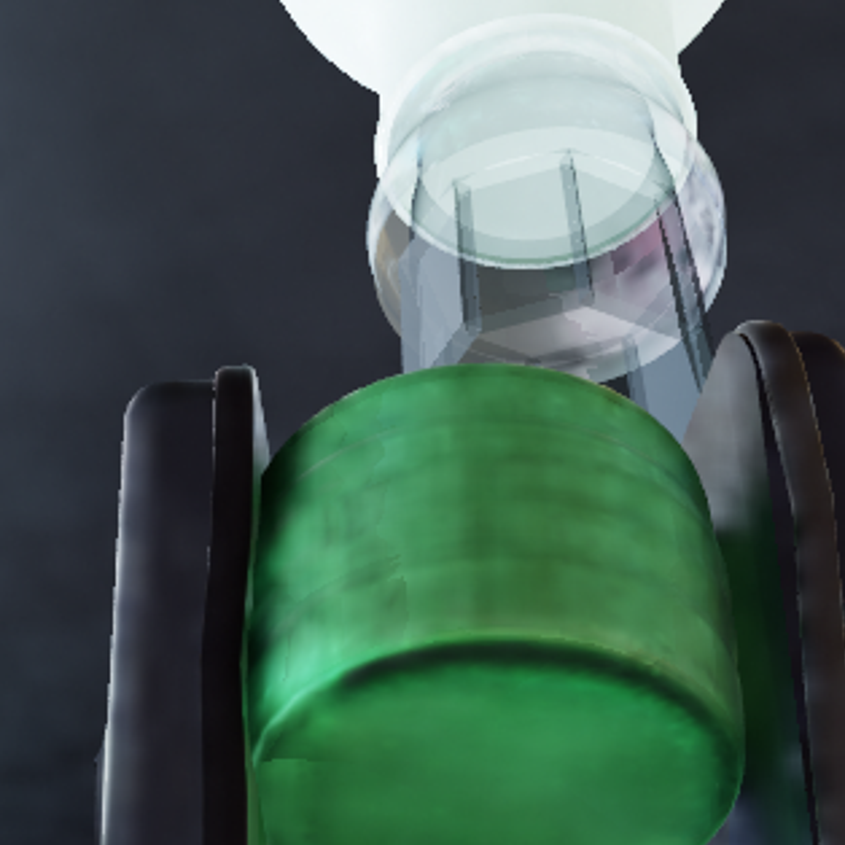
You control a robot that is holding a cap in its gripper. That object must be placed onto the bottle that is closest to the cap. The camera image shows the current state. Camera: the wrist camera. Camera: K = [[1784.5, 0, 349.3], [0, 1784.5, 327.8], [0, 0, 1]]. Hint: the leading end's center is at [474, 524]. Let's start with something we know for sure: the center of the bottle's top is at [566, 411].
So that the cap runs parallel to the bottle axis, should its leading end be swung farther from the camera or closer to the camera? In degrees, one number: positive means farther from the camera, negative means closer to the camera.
-3
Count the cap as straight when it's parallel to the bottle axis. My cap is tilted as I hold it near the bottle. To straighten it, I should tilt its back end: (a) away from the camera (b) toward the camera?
a
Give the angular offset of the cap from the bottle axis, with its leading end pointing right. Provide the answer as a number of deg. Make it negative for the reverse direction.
0
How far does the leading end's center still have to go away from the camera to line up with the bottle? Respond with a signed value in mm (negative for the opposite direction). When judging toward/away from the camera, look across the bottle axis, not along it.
9.5
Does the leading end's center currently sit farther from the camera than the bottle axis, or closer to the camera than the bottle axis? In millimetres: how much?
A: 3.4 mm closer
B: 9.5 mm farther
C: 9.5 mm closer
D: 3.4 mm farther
C
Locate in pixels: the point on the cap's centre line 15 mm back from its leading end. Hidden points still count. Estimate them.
[489, 751]
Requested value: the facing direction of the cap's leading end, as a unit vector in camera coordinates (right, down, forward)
[0.00, -0.66, 0.75]
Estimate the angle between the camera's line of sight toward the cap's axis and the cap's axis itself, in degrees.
47°
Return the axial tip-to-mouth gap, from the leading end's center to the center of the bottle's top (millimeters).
16.8 mm
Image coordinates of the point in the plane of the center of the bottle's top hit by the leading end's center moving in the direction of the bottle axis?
[459, 315]
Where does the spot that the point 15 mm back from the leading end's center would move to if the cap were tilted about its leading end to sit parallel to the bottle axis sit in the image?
[490, 759]
